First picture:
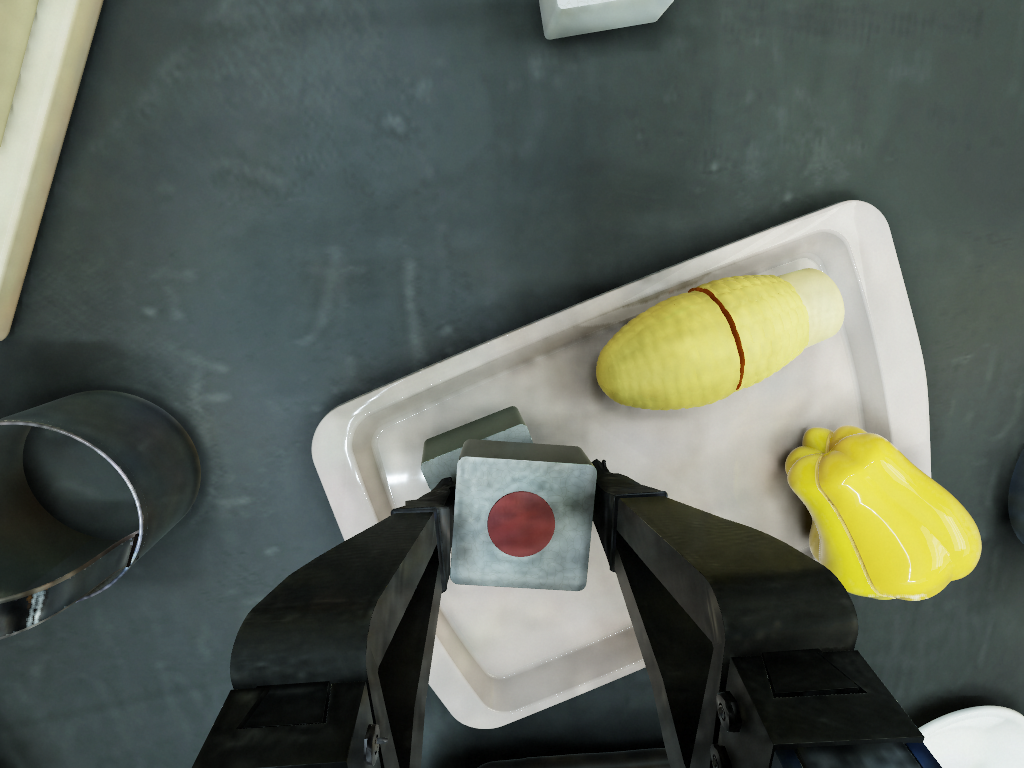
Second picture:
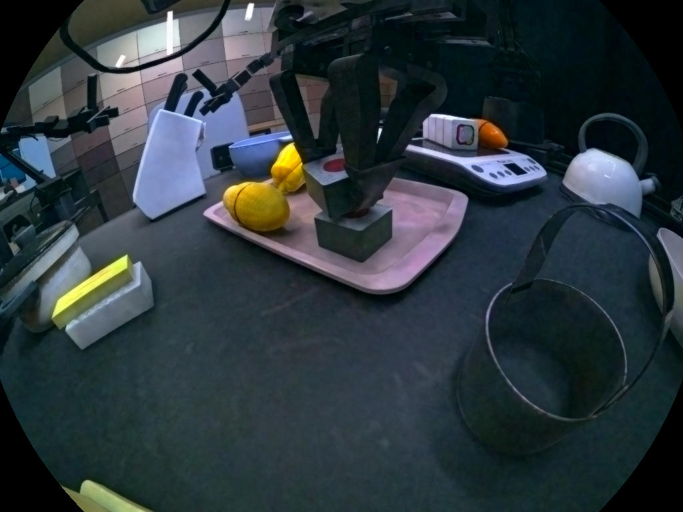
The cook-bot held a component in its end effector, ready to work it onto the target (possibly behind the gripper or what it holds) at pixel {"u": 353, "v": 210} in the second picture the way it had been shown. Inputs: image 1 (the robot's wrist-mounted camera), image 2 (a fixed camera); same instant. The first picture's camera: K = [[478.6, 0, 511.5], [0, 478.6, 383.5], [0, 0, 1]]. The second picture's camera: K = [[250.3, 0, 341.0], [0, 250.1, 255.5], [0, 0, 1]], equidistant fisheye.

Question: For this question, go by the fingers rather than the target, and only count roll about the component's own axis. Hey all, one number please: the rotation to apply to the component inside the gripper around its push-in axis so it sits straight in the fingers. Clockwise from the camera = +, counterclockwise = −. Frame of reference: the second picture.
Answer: -7°

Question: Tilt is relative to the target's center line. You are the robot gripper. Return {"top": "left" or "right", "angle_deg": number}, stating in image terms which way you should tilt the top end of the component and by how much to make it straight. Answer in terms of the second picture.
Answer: {"top": "right", "angle_deg": 4}

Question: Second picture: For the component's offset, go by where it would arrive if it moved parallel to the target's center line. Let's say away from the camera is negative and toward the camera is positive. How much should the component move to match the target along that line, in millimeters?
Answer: +6 mm

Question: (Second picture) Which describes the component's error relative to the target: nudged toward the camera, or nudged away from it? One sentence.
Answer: It's nudged away from the camera.

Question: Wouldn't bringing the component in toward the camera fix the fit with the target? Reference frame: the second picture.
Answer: Yes

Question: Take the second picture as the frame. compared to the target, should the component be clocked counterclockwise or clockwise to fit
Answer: counterclockwise

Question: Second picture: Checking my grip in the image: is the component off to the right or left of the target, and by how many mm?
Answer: Left, 5 mm

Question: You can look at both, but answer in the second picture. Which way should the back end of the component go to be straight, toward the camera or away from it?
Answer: Away from the camera, by 9°.

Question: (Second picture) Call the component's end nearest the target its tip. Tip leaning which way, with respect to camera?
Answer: Away from the camera.

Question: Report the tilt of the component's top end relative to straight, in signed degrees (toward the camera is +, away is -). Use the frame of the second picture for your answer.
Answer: +9°
